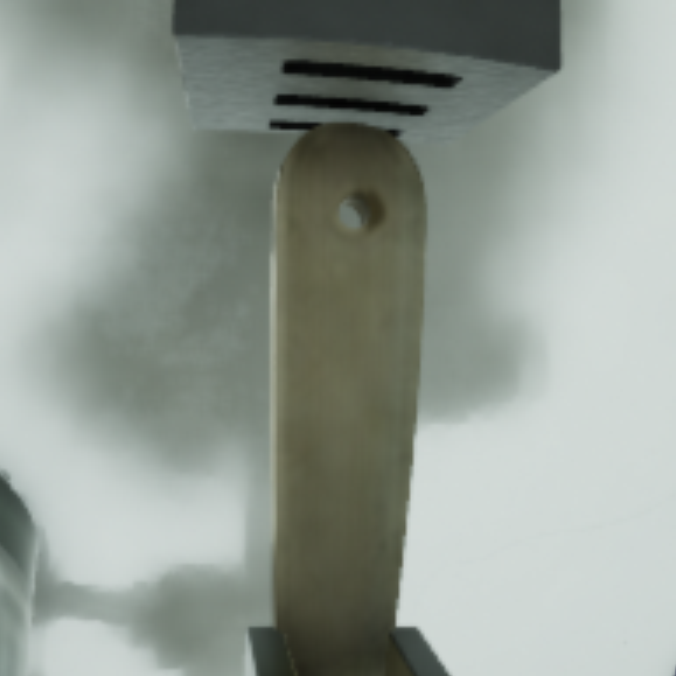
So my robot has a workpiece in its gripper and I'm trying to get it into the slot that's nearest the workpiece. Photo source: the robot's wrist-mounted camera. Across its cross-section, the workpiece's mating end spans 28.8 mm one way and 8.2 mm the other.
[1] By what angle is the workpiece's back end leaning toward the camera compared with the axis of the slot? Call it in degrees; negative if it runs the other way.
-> 4
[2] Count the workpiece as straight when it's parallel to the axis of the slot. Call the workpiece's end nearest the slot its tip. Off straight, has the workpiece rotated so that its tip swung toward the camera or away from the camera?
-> Away from the camera
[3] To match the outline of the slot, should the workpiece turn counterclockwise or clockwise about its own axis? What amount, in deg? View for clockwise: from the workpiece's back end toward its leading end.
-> Counterclockwise, 4°
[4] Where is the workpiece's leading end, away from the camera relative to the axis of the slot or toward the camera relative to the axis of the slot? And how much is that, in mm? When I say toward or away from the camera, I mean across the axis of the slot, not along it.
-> Unclear from this view: somewhere between 3 mm toward and 10 mm away. I'd look again from closer, or from another side.
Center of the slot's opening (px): (351, 104)
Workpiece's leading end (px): (350, 126)
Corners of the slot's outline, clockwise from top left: (275, 93), (432, 106), (421, 116), (272, 104)
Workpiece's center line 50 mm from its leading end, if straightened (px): (341, 377)
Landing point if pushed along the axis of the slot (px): (351, 103)
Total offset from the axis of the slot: 0 mm
